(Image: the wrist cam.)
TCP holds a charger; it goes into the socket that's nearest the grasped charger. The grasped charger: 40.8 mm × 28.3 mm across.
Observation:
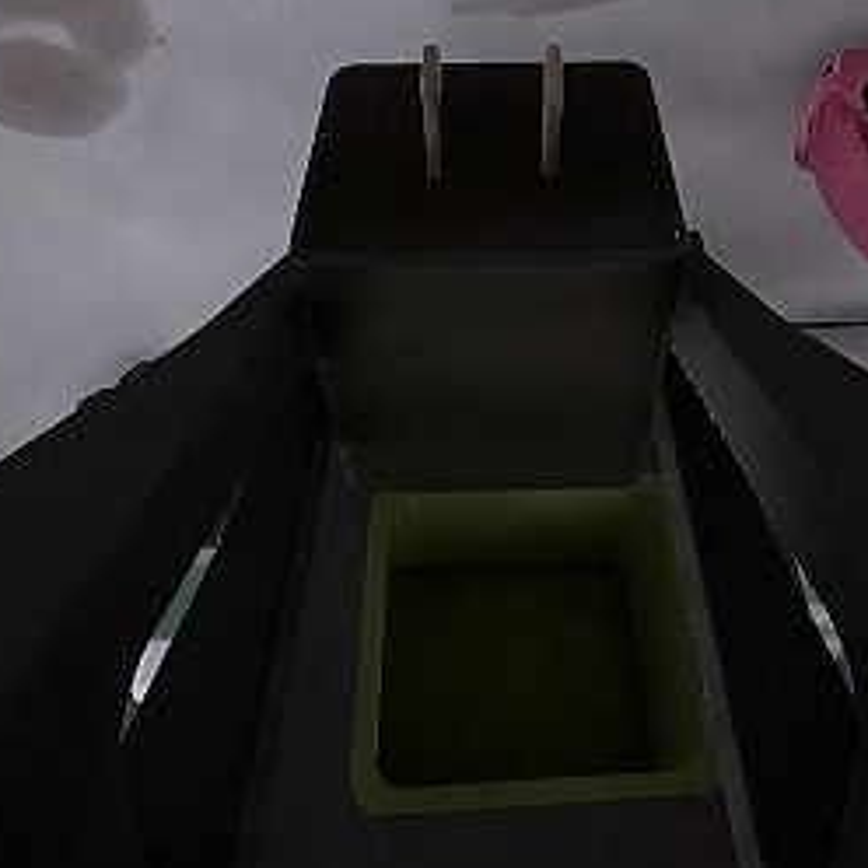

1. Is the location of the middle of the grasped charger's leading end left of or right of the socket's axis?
Left

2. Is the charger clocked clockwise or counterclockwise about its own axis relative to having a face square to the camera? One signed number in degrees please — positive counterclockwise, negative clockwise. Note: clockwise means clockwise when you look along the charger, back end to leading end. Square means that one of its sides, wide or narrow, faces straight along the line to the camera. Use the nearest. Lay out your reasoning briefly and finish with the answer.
Across its leading end, its midline runs from (357, 383) to (629, 378)
Square to the camera, that would run from (357, 386) to (629, 375)
So it's rolled about 1° clockwise
Answer: -1

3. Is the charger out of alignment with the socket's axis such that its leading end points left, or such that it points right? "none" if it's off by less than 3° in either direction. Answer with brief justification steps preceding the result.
Leading end at (494, 380)
50 mm back along its center line: (489, 158)
If it were straight, that would be at (532, 164)
The difference has a component of 43.1 px left
At about 8.71 px/mm, that's 43.1 / 8.71 = 4.9 mm
Its back end leans asin(4.9 / 50) = 6° that way, so its leading end points right
Answer: Right

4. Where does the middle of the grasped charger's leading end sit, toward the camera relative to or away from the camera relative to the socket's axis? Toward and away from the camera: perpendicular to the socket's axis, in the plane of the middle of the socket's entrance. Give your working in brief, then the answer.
Leading end at (494, 380), socket at (534, 618)
Gap along the axis ≈ 23.3 mm
Pushed straight in, it lands at (481, 450)
Its miss has a component of 136.3 px away from the camera
Scale that way ≈ 7.67 px/mm
Offset = 136.3 / 7.67 = 17.8 mm
Answer: Away
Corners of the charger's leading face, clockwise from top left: (370, 292), (616, 288), (645, 488), (342, 494)
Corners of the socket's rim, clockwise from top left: (390, 494), (658, 488), (710, 769), (372, 790)
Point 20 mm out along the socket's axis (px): (552, 568)
